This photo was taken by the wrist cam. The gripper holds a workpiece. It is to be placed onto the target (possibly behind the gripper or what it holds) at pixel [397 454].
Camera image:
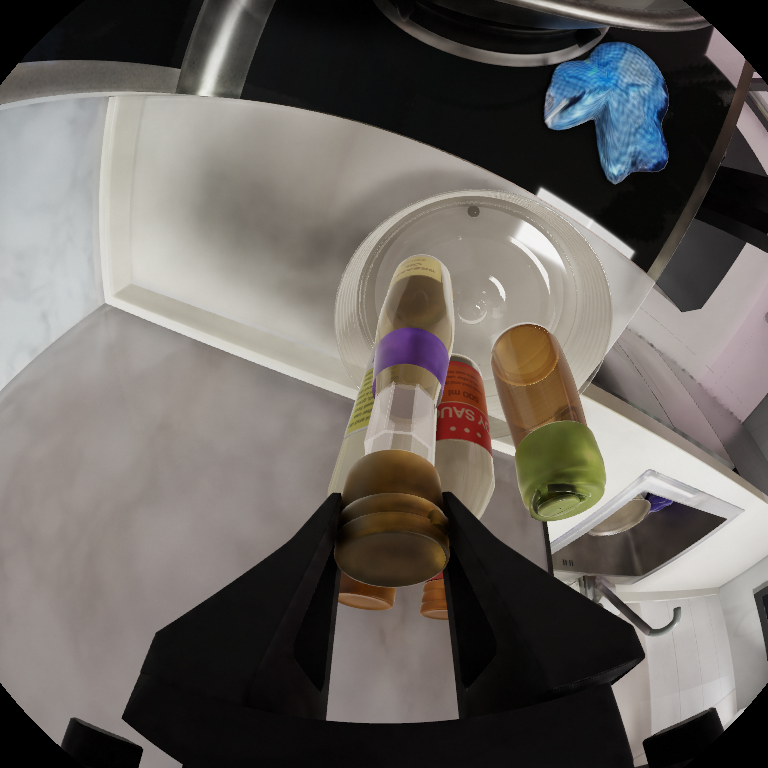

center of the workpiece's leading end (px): (392, 484)
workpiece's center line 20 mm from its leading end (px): (392, 528)
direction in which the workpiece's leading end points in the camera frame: [0.02, -0.46, 0.89]
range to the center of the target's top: 13.4 cm
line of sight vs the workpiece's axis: 44°
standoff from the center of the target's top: 0.0173 m
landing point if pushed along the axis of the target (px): (398, 449)
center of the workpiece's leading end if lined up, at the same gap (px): (392, 489)
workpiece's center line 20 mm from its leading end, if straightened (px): (384, 534)
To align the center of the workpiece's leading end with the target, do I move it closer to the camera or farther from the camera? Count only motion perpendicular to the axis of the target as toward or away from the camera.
farther
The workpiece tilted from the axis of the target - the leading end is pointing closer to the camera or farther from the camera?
farther
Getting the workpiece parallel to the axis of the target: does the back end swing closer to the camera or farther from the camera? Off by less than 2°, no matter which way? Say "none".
farther
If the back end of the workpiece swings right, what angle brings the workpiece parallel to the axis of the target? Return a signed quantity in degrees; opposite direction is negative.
-6
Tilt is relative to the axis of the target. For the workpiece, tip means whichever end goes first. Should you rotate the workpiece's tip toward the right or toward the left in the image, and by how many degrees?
Toward the right, 6°
